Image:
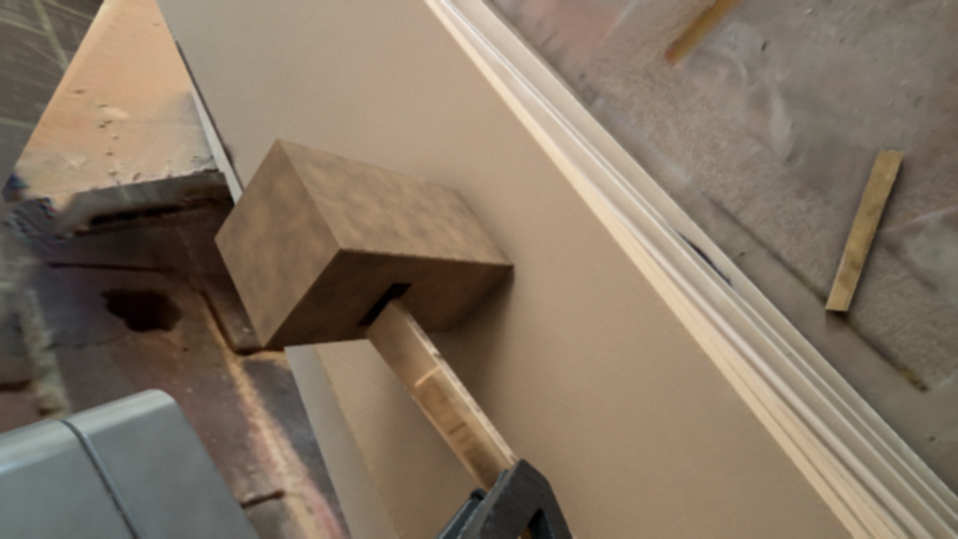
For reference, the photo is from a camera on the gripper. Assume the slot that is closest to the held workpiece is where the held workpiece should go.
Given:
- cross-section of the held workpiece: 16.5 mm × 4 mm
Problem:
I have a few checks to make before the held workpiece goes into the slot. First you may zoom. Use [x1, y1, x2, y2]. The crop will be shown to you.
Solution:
[260, 210, 540, 490]
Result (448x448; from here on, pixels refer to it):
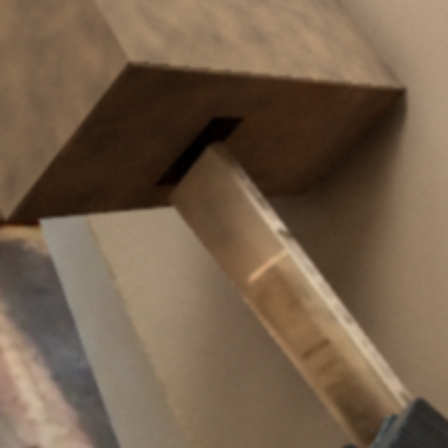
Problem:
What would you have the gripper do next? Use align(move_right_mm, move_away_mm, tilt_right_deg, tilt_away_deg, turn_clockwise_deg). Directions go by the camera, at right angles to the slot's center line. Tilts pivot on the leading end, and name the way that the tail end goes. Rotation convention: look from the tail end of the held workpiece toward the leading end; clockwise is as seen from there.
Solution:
align(2.6, 0.5, -7, -13, 2)
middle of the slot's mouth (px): [199, 151]
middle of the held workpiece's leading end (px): [191, 165]
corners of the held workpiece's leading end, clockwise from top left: [209, 143], [221, 138], [175, 186], [163, 191]
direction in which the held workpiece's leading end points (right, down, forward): [-0.63, -0.76, 0.15]
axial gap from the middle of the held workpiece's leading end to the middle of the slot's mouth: 0.002 m
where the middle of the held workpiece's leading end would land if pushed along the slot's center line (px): [187, 157]
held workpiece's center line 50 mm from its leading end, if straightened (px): [323, 391]
